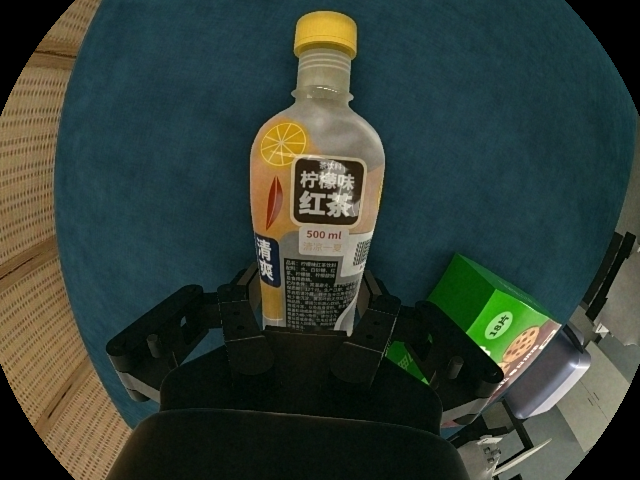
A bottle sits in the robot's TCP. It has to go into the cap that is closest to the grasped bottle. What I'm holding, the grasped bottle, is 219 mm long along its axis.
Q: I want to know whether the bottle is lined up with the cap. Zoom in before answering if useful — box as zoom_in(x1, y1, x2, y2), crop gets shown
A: zoom_in(190, 10, 420, 240)
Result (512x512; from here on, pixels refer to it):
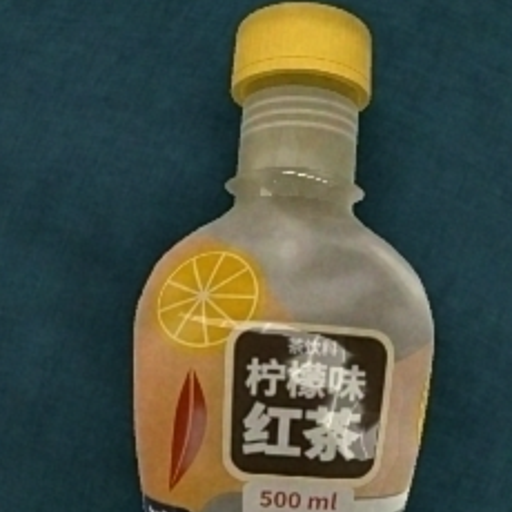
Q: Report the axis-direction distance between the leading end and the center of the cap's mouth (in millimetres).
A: 2.4
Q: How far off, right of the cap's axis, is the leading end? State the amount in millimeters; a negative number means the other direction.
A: +0.2
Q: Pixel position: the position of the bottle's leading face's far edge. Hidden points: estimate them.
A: x=299, y=128
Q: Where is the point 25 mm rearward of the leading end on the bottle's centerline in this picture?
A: x=293, y=207
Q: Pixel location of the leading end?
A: x=300, y=109
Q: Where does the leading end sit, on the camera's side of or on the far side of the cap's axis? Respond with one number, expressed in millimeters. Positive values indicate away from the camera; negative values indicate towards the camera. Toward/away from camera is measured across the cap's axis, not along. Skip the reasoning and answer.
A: +1.7
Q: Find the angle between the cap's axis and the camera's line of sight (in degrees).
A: 66
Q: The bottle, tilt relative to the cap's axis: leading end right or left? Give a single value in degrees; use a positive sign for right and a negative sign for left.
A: +1
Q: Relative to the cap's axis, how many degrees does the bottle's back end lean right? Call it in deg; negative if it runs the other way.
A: -1
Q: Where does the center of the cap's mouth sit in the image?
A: x=300, y=97
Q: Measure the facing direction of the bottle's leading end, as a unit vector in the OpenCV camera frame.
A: [0.07, -0.94, -0.34]
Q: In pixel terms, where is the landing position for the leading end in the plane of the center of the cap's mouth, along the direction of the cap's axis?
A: x=301, y=100
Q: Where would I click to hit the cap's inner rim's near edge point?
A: x=301, y=72
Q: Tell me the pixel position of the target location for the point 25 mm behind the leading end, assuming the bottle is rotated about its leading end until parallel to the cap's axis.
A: x=295, y=208
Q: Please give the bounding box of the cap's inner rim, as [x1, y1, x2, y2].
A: [241, 72, 360, 117]
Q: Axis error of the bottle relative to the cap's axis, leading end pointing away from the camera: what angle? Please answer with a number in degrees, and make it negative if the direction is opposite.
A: +1
